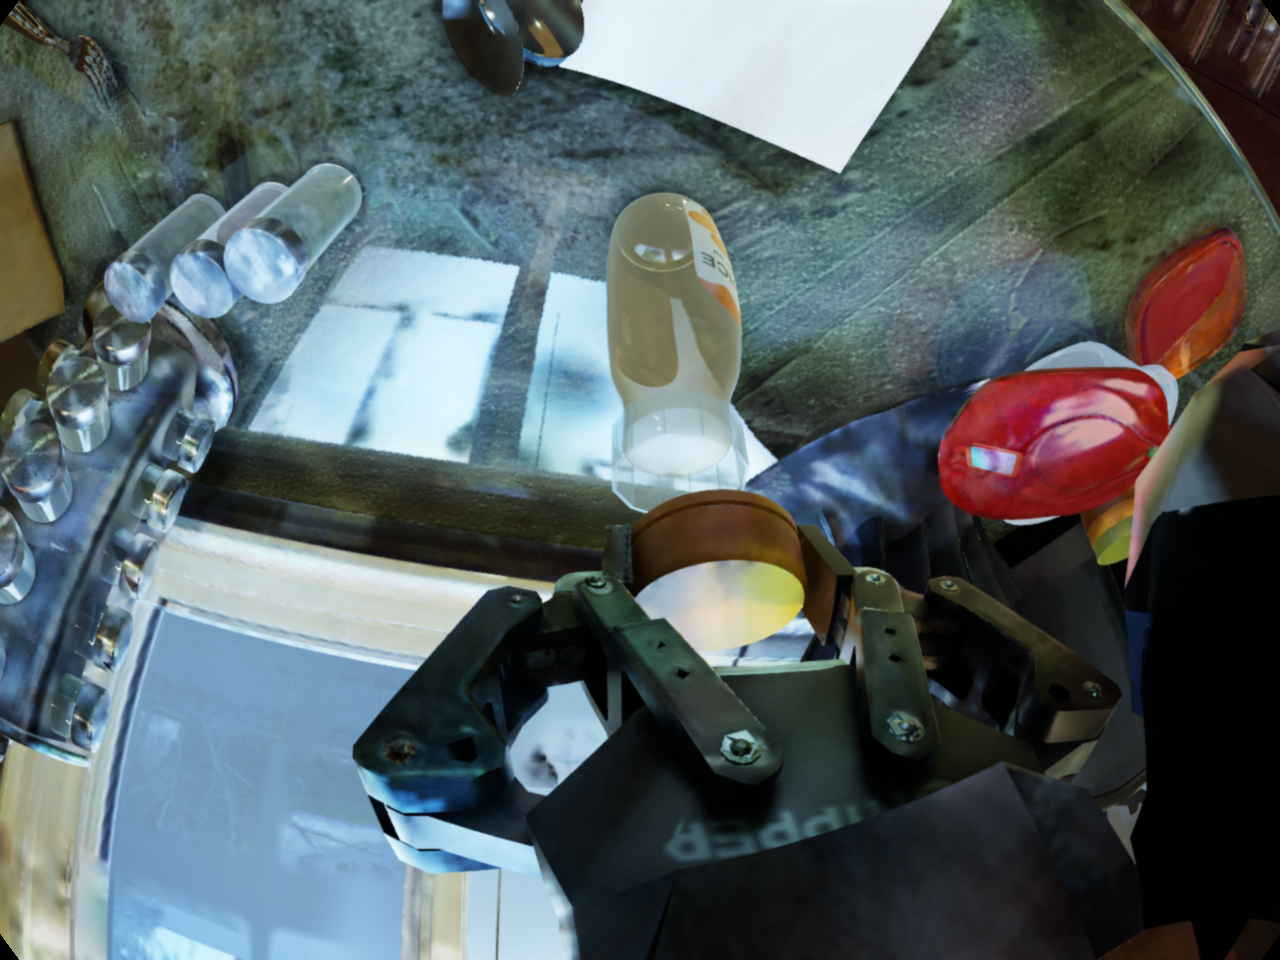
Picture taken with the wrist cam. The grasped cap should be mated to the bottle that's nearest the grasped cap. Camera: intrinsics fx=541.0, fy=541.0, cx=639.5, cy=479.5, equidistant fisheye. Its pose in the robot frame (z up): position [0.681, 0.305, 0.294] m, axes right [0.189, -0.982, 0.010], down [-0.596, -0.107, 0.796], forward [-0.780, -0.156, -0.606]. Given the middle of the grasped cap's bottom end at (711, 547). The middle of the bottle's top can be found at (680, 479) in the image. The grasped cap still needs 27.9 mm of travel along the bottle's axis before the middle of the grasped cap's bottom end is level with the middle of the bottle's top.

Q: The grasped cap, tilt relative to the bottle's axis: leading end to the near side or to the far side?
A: Far side

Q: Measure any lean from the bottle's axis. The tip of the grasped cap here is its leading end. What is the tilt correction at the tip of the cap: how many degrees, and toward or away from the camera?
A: 9° toward the camera

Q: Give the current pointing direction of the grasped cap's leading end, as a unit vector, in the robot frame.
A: [-0.16, -0.02, -0.99]

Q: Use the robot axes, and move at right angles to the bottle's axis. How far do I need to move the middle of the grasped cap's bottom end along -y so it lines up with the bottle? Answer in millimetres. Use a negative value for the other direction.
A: -7.6

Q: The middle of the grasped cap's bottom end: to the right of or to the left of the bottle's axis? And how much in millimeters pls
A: 8.4 mm right

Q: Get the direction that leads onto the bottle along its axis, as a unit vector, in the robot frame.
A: [0.00, 0.00, -1.00]

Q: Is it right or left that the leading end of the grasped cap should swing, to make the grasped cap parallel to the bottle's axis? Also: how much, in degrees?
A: 1 degree right

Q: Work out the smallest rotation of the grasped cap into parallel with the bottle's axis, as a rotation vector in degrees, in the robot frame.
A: [1, -9, 0]

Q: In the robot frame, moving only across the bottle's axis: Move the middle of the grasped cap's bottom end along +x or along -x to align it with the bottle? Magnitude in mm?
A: 3.5 mm -x

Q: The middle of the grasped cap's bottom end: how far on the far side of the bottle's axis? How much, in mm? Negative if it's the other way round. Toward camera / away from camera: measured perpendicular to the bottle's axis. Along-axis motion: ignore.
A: -0.9
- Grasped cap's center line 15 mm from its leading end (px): (716, 586)
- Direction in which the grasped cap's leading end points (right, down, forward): [-0.01, -0.69, 0.72]
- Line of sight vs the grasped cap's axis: 51 degrees
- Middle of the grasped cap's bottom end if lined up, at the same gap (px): (684, 550)
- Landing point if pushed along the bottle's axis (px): (704, 476)
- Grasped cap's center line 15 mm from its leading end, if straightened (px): (715, 590)
